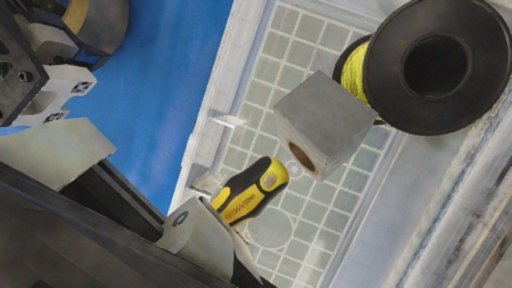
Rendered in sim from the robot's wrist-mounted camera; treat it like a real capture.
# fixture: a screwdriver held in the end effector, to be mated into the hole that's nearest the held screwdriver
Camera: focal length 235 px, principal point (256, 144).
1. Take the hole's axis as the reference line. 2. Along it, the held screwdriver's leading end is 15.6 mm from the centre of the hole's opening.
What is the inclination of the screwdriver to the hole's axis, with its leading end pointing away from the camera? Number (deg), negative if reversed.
0
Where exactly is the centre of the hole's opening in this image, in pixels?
(301, 157)
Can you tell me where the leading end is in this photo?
(282, 164)
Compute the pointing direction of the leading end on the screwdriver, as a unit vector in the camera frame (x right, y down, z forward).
[0.77, -0.62, 0.13]
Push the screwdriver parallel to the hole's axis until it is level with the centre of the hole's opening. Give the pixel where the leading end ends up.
(301, 149)
